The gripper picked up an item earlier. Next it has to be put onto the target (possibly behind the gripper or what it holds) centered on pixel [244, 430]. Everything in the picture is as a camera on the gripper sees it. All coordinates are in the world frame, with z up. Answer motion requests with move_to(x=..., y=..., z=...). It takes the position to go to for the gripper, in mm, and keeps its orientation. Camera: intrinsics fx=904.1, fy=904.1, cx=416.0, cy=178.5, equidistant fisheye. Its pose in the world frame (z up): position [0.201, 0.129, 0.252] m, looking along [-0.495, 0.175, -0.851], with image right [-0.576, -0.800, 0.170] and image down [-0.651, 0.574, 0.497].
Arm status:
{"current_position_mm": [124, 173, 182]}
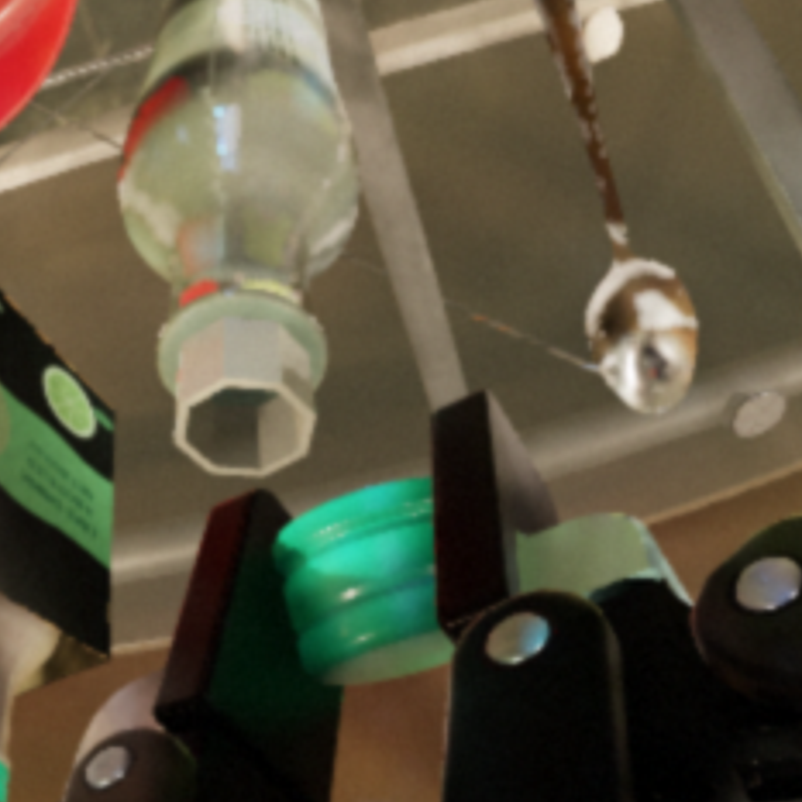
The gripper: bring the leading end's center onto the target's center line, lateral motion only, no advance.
move_to(x=129, y=189, z=182)

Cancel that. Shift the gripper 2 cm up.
move_to(x=124, y=173, z=202)
